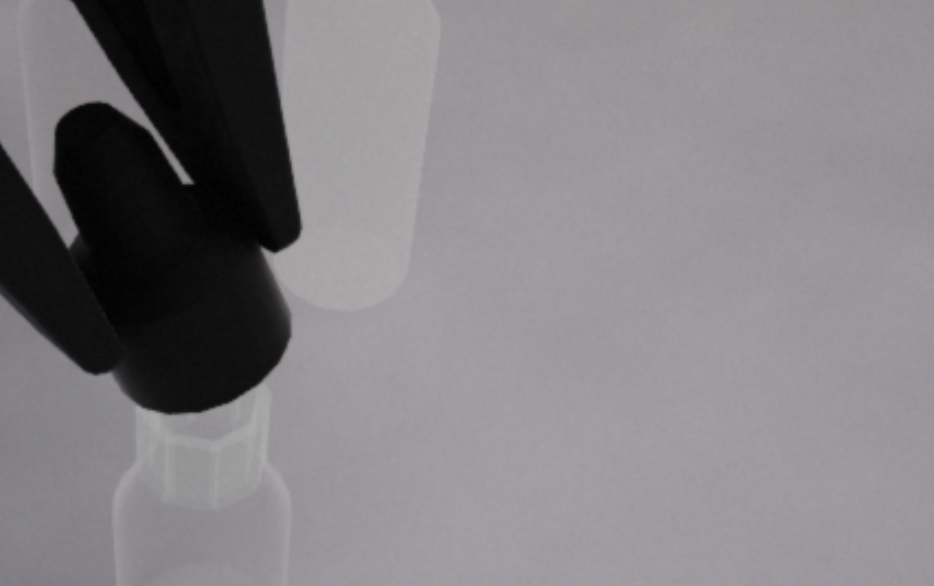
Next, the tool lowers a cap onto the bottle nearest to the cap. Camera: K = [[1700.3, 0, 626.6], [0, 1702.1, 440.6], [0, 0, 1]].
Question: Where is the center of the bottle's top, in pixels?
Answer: [204, 398]
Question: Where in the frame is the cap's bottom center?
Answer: [203, 343]
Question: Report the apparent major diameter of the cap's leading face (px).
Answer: 186 px
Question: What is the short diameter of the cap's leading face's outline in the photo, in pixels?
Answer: 124 px
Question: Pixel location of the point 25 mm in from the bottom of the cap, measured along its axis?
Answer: [107, 156]
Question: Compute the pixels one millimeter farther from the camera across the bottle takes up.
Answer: 7.3
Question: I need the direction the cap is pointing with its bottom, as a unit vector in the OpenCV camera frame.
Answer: [0.15, 0.62, 0.77]
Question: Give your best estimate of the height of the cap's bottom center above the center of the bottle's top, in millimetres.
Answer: 11.4 mm
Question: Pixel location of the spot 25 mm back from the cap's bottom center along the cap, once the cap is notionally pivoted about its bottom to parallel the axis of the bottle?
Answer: [204, 156]
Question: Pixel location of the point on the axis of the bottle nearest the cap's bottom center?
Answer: [205, 326]
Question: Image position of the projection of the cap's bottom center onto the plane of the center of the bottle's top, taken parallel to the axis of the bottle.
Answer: [202, 415]
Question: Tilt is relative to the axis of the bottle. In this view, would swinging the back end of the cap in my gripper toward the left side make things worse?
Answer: Yes
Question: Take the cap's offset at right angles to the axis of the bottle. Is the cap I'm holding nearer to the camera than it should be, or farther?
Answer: It's nearer than it should be.
